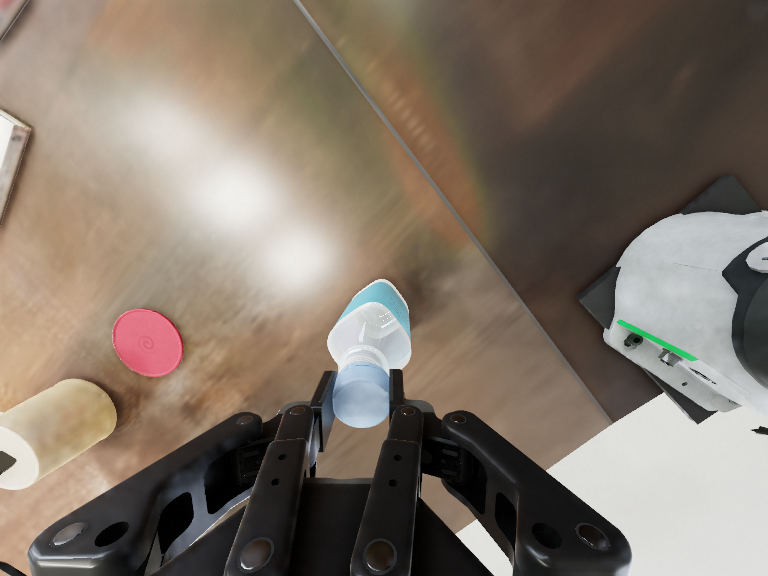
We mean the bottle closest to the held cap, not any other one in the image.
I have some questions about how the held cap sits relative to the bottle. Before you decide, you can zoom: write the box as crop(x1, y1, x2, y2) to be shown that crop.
crop(340, 340, 440, 440)
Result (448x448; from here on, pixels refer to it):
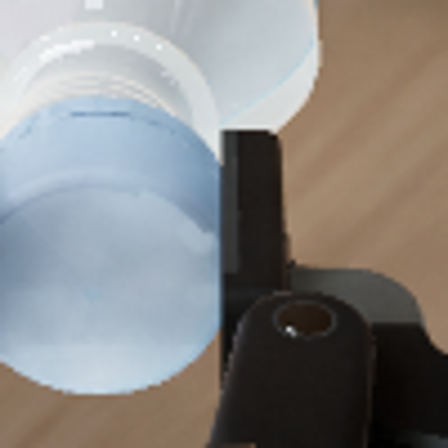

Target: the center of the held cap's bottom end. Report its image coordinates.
(104, 203)

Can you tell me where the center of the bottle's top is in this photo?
(87, 191)

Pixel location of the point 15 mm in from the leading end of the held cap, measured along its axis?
(95, 287)

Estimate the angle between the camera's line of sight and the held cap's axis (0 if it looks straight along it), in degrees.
36 deg

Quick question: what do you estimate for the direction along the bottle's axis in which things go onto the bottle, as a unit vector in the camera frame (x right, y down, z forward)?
[0.06, -0.22, 0.97]

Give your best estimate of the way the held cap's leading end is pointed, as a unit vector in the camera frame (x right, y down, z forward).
[0.00, -0.31, 0.95]

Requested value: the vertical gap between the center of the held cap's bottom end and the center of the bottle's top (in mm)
7 mm

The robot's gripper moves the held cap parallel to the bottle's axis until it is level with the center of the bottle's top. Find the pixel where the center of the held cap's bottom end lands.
(112, 172)

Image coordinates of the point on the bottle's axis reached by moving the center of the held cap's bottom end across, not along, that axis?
(79, 223)

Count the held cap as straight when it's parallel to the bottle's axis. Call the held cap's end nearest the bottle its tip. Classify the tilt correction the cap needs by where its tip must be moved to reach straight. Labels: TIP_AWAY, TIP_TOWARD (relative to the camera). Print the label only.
TIP_AWAY

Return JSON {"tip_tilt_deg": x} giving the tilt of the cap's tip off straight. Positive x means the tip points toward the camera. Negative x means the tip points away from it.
{"tip_tilt_deg": 4}

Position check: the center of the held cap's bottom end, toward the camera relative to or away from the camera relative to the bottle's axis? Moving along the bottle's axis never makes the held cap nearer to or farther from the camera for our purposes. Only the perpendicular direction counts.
Toward

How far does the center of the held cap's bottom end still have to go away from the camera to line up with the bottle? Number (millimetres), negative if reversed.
4

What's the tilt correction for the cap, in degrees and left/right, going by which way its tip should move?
5° right

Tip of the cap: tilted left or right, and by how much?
Left by 5°

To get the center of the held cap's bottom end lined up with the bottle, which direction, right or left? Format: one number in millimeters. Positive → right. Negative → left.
-2

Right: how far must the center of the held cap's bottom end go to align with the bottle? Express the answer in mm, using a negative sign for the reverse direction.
-2
